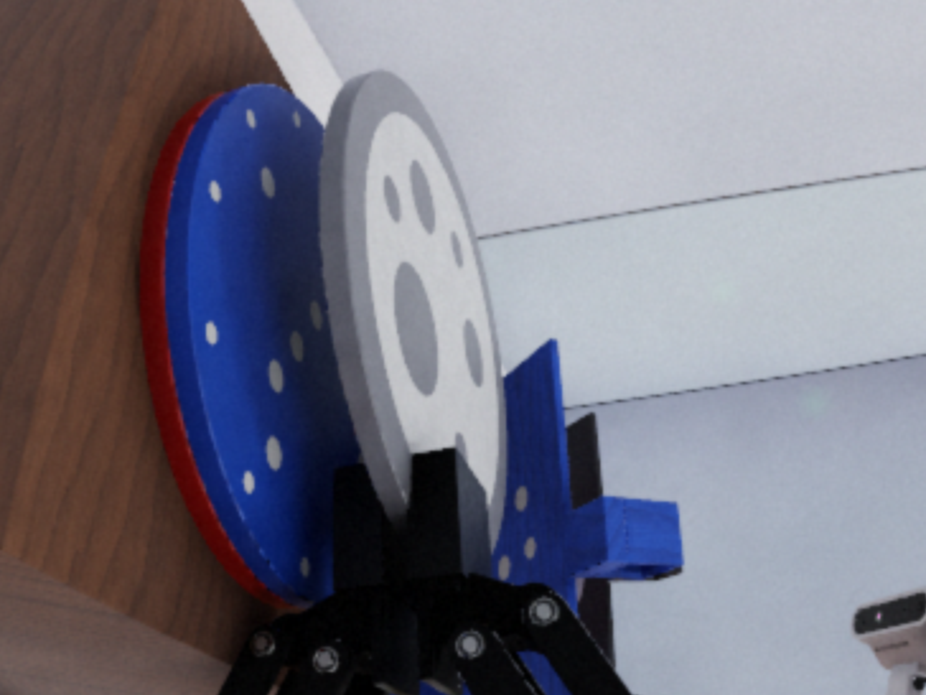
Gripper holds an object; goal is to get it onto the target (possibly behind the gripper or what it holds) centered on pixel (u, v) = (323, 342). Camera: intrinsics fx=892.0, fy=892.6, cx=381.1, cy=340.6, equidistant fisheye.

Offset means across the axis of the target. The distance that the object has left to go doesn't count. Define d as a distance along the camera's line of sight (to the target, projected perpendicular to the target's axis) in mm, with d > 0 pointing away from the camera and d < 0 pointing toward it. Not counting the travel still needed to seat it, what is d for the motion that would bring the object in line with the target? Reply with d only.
-11.3

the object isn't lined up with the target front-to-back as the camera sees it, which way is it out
back, away from the camera
